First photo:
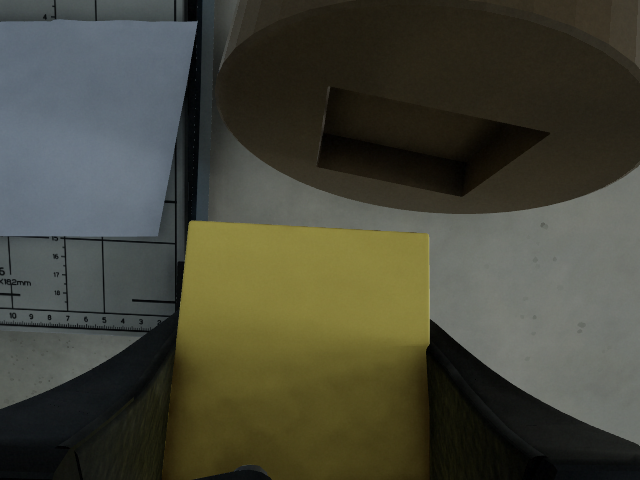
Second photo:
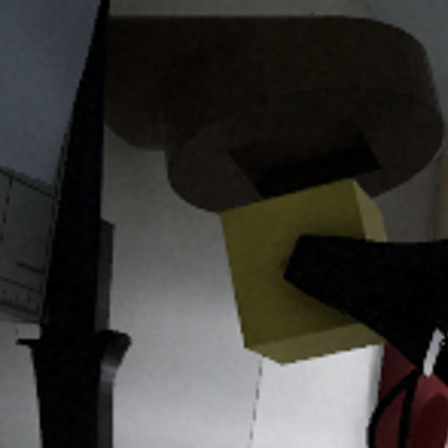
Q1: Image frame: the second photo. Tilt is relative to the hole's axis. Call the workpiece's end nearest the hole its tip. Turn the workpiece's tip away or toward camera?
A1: away
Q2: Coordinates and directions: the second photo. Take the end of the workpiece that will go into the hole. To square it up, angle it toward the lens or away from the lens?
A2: Away from the lens
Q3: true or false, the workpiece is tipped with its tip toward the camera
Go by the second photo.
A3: true
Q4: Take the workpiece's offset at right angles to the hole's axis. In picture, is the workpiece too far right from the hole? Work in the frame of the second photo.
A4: No
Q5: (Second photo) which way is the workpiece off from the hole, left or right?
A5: left
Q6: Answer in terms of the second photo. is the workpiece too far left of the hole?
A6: yes
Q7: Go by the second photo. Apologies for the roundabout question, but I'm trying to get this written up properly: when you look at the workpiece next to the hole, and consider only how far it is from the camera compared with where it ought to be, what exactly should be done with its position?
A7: Move it farther from the camera
